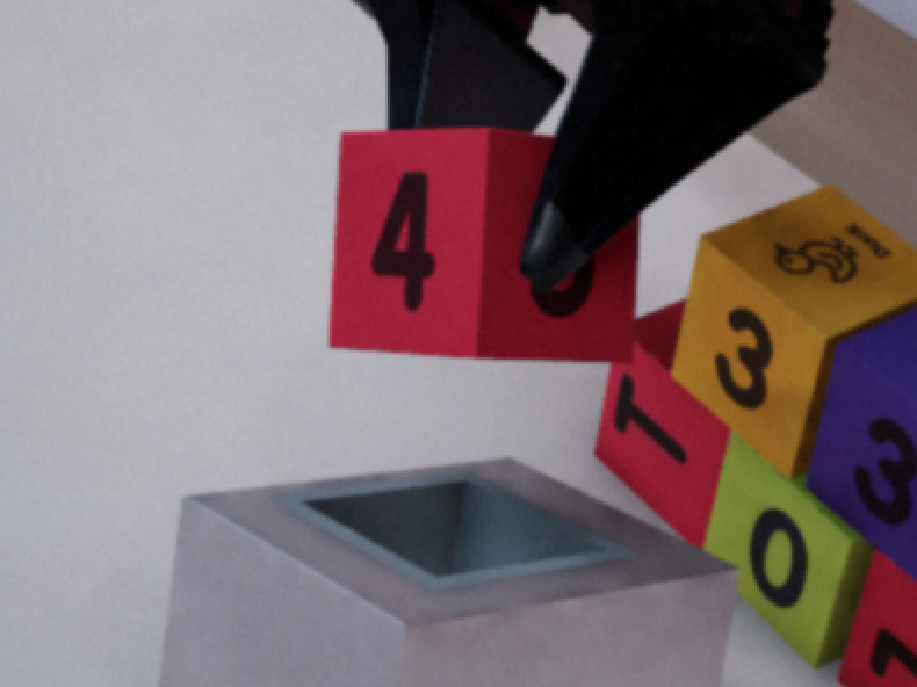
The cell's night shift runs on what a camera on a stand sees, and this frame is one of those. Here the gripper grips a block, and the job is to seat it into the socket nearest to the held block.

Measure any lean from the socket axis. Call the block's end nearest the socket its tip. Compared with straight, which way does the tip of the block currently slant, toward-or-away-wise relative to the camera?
Toward the camera

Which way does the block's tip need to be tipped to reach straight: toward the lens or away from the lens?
Away from the lens, by 13°.

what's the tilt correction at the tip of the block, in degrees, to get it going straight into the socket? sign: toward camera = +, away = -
-13°

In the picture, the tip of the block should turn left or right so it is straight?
left
